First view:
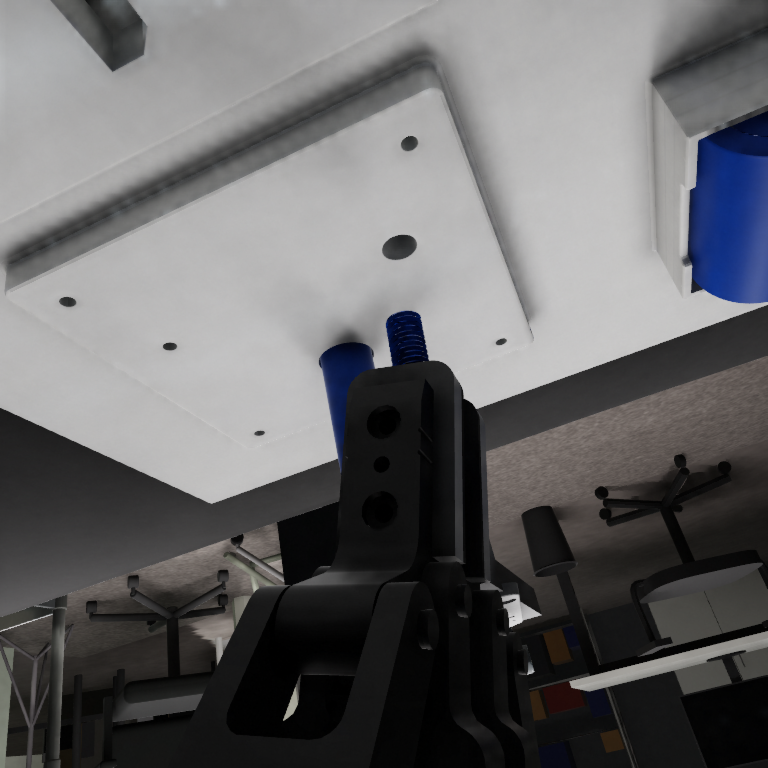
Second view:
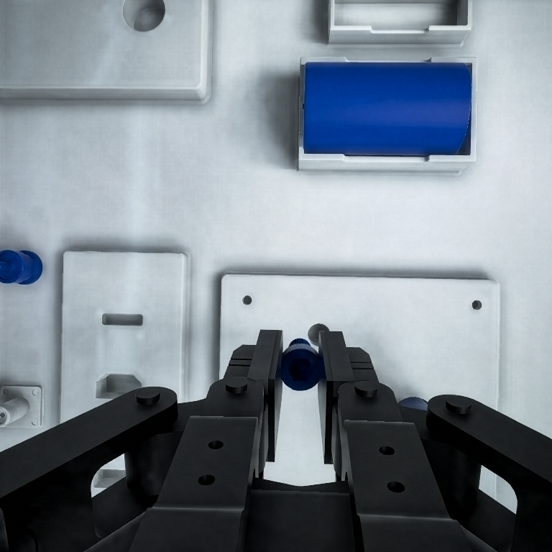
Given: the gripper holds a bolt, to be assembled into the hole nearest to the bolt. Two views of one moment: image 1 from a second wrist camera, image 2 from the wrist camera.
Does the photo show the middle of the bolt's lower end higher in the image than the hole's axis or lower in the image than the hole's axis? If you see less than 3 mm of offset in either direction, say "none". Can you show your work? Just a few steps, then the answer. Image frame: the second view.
Leading end at (299, 349), hole at (318, 334)
Gap along the axis ≈ 26.6 mm
Pushed straight in, it lands at (299, 340)
Its miss has a component of 5.7 px down in the image
Scale that way ≈ 2.52 px/mm
Offset = 5.7 / 2.52 = 2.3 mm
Answer: none

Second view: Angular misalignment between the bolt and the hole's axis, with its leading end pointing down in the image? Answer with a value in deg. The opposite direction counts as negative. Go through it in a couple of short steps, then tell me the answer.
Leading end at (299, 349)
20 mm back along its center line: (300, 363)
If it were straight, that would be at (299, 358)
The difference has a component of 4.8 px down in the image
At about 3.26 px/mm, that's 4.8 / 3.26 = 1.5 mm
Its tail end leans asin(1.5 / 20) = 4° that way, so its leading end points up in the image
Answer: -4
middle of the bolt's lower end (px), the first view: (402, 319)
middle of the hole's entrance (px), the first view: (399, 247)
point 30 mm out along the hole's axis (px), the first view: (426, 343)
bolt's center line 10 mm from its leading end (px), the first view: (409, 357)
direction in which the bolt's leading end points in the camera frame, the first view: [-0.13, -0.87, 0.48]
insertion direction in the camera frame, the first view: [-0.20, -0.84, 0.50]
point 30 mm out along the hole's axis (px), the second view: (322, 344)
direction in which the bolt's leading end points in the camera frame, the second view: [0.04, -0.07, 1.00]
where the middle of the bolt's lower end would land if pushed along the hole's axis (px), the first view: (380, 233)

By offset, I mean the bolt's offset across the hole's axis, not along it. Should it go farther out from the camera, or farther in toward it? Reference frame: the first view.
Farther out from the camera, 7.1 mm.

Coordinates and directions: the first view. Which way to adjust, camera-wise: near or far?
Far.

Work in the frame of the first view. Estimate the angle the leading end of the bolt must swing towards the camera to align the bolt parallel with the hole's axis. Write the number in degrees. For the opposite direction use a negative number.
-1
